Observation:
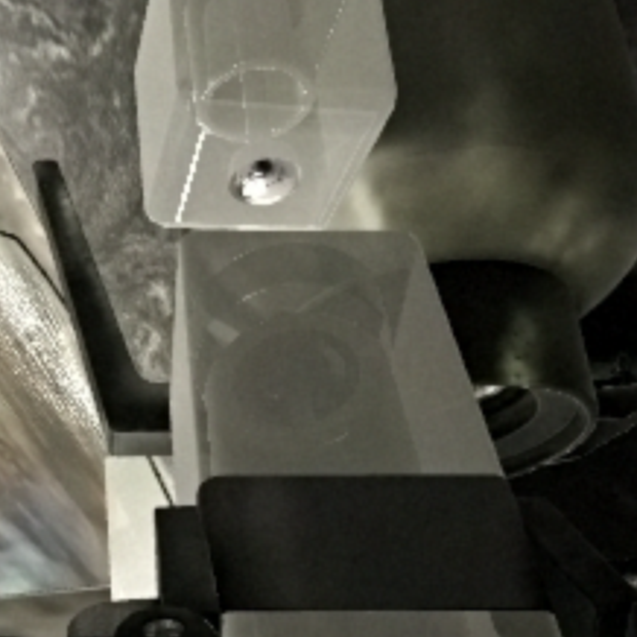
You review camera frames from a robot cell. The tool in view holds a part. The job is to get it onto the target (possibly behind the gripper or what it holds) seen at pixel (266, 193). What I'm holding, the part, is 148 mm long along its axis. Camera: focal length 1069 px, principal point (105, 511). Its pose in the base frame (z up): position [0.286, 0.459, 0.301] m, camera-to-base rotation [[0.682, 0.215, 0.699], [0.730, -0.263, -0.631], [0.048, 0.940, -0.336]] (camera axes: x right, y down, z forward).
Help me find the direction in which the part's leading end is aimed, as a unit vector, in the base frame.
[0.32, -0.24, -0.92]

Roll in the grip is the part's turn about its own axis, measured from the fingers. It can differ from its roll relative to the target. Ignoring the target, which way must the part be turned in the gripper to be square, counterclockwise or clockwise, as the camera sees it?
It must be turned counterclockwise in the gripper.

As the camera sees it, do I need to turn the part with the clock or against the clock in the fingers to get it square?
against

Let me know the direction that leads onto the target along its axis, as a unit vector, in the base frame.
[0.00, 0.00, -1.00]

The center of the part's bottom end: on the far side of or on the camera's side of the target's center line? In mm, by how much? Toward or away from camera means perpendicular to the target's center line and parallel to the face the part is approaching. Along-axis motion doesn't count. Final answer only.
0 mm

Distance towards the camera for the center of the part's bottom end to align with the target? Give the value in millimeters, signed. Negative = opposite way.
0

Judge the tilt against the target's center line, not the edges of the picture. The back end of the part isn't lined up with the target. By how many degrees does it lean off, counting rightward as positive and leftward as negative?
+2°

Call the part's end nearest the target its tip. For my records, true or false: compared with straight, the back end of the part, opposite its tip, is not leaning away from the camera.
True
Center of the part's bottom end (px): (285, 326)
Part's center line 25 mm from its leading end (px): (300, 404)
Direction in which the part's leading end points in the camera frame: [0.00, -0.73, 0.68]
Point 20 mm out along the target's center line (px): (275, 271)
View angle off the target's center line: 55°
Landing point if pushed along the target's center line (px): (269, 192)
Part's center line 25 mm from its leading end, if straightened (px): (298, 435)
